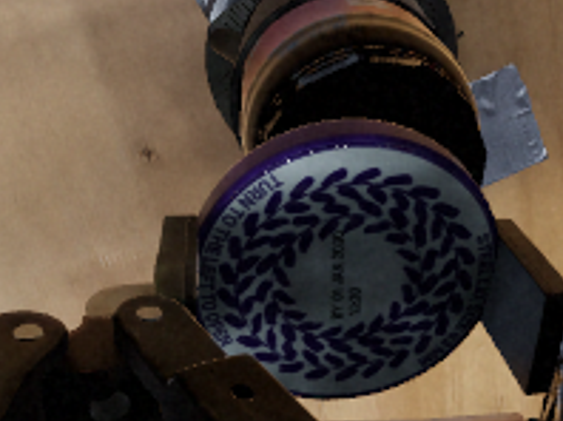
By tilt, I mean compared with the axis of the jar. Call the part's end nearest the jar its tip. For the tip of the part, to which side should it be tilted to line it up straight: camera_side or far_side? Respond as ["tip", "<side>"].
["tip", "far_side"]

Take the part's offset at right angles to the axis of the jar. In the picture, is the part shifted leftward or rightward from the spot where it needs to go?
It's shifted leftward.

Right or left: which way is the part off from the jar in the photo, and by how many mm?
Left, 13.2 mm

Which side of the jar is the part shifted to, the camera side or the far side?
The far side, 1.3 mm.
